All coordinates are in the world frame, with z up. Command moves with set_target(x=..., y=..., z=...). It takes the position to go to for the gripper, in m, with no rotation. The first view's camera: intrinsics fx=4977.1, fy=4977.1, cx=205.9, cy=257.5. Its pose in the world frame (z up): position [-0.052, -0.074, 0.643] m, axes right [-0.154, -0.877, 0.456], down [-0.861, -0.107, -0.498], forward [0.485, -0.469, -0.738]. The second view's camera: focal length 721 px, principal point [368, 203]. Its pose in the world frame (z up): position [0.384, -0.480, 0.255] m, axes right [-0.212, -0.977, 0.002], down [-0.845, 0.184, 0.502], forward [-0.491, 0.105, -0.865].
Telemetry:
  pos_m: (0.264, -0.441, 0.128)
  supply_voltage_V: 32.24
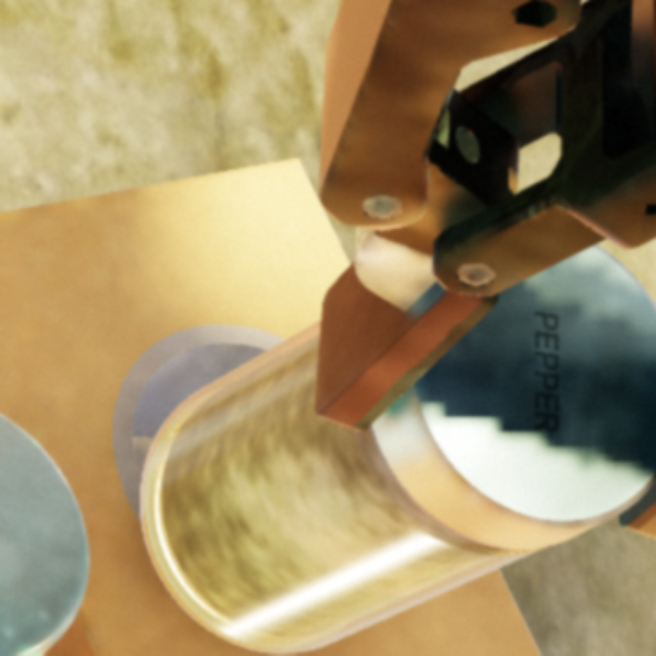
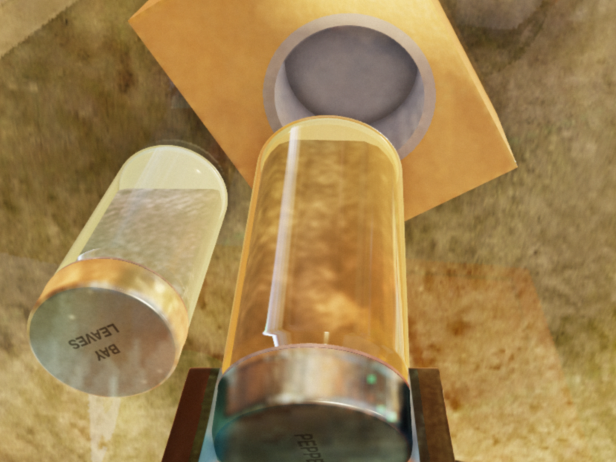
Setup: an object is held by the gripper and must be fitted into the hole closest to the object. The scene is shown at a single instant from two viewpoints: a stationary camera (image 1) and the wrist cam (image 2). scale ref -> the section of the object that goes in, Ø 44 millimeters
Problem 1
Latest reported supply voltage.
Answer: 32.24 V
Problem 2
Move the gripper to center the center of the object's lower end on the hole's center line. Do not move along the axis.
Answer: set_target(x=0.280, y=-0.450, z=0.128)
